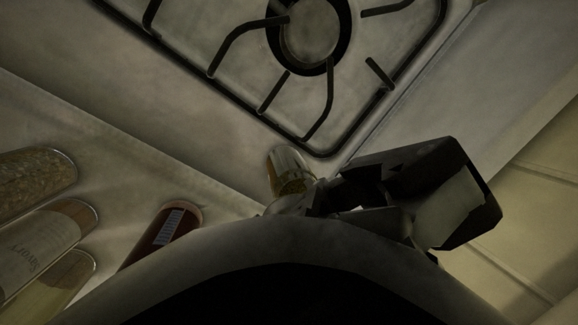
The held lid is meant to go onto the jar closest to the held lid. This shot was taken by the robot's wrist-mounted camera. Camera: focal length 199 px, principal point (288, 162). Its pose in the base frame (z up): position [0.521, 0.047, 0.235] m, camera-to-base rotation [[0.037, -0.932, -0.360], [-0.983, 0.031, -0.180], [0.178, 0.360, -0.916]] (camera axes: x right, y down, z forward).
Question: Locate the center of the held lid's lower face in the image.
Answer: (292, 220)
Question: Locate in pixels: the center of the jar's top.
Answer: (299, 197)
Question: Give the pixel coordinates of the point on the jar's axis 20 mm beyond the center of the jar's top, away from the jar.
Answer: (305, 210)
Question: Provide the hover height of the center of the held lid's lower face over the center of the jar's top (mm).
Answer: 30.8
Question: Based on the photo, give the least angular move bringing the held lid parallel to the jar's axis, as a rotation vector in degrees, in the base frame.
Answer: [0, 1, 0]
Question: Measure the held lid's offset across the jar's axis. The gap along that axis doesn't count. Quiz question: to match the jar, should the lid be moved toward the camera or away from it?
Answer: Away from it
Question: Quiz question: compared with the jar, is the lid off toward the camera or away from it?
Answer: Toward it
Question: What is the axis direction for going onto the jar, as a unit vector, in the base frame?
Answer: [0.00, 0.00, -1.00]
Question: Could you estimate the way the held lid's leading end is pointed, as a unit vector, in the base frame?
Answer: [0.01, 0.00, -1.00]
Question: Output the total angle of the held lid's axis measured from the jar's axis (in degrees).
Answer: 0.7
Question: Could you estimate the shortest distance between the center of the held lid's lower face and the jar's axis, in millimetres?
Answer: 12.1
